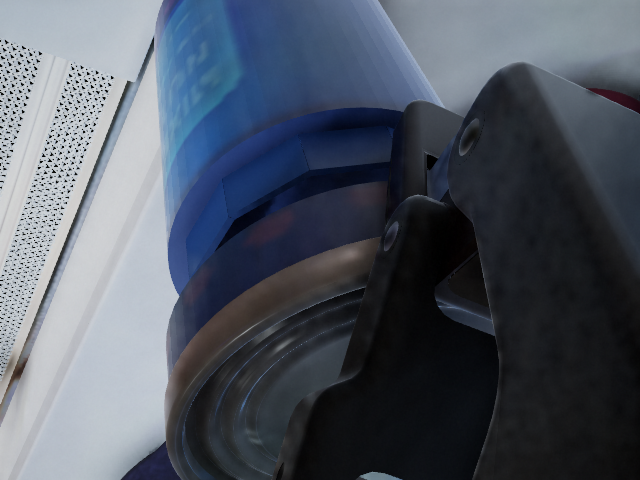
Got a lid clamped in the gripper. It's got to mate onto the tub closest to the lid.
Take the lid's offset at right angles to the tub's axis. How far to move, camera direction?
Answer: 3.1 mm away from the camera.
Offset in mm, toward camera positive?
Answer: 3.1 mm
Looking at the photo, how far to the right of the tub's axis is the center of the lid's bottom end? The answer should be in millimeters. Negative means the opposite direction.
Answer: -0.2
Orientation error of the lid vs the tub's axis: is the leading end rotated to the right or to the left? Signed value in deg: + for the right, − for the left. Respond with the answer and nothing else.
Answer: 0
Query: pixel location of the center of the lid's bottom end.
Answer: (358, 330)
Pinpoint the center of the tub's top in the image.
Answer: (346, 288)
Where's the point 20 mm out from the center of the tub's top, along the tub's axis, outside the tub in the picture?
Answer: (371, 364)
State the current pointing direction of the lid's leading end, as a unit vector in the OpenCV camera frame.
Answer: [-0.21, -0.67, 0.71]
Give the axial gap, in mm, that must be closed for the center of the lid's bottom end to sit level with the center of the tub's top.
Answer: 13.7 mm
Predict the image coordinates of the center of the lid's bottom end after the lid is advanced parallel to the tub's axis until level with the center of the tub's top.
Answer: (342, 279)
